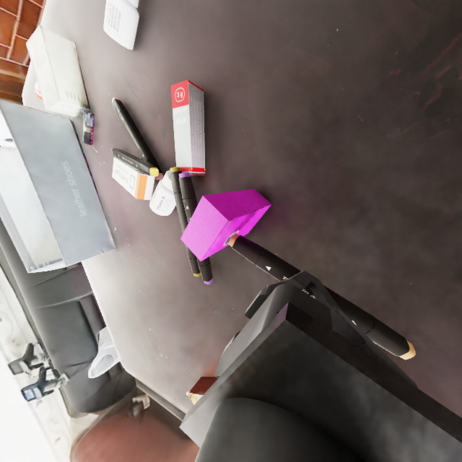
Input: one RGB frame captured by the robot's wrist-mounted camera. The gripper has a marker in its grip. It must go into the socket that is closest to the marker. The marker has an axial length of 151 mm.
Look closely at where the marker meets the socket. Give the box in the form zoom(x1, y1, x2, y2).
zoom(210, 210, 310, 310)
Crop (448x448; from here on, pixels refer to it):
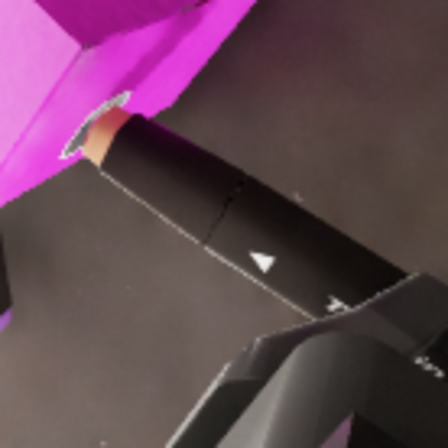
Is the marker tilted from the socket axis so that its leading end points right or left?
left
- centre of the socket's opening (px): [96, 124]
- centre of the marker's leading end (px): [96, 127]
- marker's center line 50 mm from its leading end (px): [316, 268]
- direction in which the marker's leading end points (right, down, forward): [-0.82, -0.52, 0.23]
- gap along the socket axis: 1.8 mm
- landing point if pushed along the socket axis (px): [90, 121]
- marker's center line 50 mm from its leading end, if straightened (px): [281, 313]
